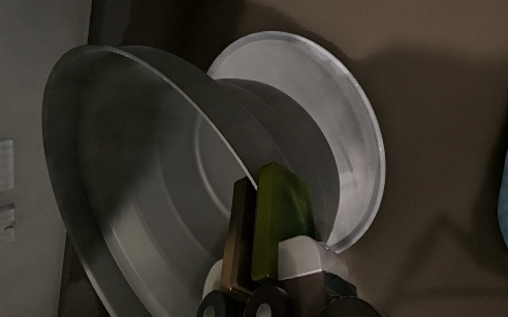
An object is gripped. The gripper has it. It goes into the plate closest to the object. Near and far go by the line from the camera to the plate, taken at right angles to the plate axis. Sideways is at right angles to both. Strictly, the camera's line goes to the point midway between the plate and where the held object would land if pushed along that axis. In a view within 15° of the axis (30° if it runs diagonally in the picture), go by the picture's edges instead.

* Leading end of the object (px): (257, 165)
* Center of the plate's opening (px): (266, 149)
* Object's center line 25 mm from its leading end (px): (238, 178)
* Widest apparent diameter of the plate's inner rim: 225 px
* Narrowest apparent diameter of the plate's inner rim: 169 px
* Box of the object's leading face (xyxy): [198, 82, 338, 242]
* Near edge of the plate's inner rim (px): (366, 108)
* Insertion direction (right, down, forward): [0.68, -0.15, 0.72]
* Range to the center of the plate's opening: 27.8 cm
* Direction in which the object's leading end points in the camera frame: [0.61, -0.27, 0.74]
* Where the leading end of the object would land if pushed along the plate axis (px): (274, 158)

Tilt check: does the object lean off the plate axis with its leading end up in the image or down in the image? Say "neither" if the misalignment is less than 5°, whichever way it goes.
Up

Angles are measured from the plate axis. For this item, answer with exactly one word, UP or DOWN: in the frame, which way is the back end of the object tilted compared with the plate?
DOWN

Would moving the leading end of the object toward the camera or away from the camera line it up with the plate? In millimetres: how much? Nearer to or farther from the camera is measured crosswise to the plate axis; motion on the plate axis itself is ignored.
Away, 4.5 mm

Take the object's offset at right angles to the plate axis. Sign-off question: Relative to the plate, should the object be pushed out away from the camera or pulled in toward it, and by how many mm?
Out away from the camera, 4.5 mm
